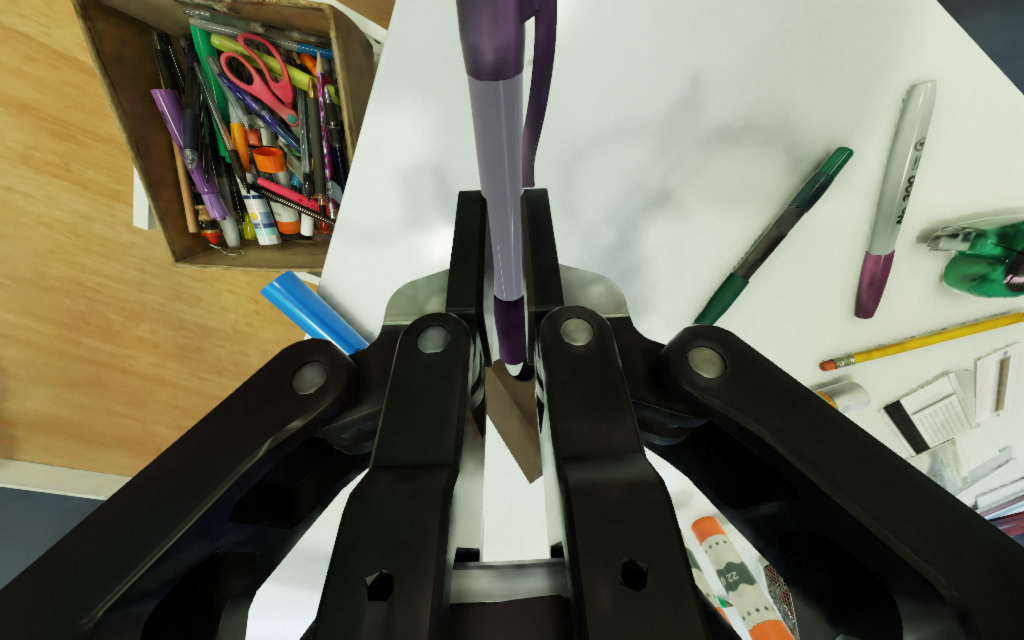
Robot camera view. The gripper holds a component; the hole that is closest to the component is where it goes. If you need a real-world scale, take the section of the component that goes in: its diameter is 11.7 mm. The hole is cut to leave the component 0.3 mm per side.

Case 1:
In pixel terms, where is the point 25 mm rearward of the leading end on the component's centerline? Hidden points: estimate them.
(512,339)

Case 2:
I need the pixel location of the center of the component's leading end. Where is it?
(514,371)

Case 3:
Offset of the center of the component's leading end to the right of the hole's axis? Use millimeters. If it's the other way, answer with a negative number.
-3.3

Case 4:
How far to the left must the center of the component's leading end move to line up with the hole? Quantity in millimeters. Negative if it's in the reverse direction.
-3.3

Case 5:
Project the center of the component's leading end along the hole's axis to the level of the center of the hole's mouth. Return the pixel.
(513,374)

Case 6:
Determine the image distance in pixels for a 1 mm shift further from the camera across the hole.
1.9

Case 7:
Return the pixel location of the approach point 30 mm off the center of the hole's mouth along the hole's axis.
(534,329)

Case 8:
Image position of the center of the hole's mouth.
(523,369)

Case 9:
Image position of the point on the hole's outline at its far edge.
(525,358)

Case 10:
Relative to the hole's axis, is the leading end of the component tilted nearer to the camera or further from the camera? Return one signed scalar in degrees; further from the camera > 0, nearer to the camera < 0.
3

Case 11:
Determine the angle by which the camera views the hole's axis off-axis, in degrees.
32

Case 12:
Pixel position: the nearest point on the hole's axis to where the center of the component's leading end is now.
(523,365)

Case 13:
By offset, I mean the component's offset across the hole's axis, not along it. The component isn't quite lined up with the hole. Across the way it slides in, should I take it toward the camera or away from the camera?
away

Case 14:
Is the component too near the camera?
Yes

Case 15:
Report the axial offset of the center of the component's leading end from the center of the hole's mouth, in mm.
2.8

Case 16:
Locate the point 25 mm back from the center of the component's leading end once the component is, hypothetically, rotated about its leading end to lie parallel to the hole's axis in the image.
(522,338)

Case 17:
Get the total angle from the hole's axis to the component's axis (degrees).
9
